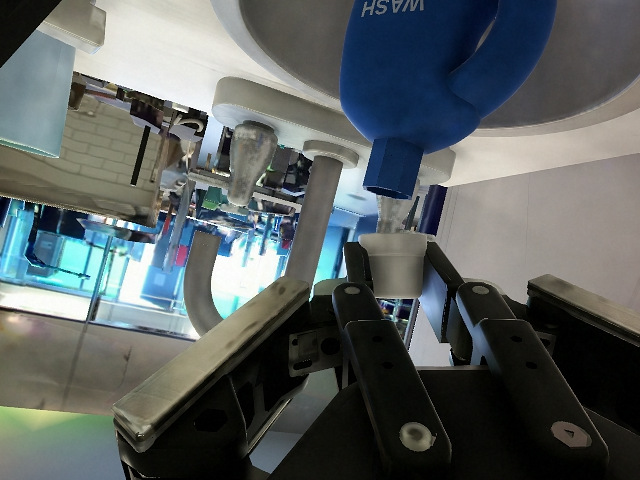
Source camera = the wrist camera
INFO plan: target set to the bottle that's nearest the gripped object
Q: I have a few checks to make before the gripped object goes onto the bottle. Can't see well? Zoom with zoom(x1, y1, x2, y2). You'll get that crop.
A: zoom(330, 140, 520, 330)
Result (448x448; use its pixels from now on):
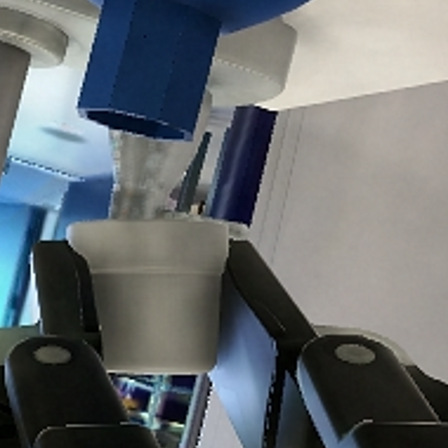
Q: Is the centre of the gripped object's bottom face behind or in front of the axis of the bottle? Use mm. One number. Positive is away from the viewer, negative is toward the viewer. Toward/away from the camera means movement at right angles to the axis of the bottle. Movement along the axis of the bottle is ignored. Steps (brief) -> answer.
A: Leading end at [147, 225], bottle at [134, 126]
Gap along the axis ≈ 15.2 mm
Pushed straight on, it lands at [169, 133]
Its miss has a component of 0.4 px toward the viewer
Scale that way ≈ 1.11 px/mm
Offset = 0.4 / 1.11 = 0.4 mm
=> -0.4
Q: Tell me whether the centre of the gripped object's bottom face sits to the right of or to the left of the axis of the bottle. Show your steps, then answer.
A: Leading end at [147, 225], bottle at [134, 126]
Gap along the axis ≈ 15.2 mm
Pushed straight on, it lands at [169, 133]
Its miss has a component of 35.4 px to the right
Scale that way ≈ 6.29 px/mm
Offset = 35.4 / 6.29 = 5.6 mm
=> Right
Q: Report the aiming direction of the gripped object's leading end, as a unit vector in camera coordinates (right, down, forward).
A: [0.01, -1.00, 0.07]
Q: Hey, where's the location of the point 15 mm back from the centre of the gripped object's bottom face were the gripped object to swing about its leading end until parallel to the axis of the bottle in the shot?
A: [124, 316]
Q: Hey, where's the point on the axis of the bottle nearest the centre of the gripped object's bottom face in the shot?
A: [112, 217]
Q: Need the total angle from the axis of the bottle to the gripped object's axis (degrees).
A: 13
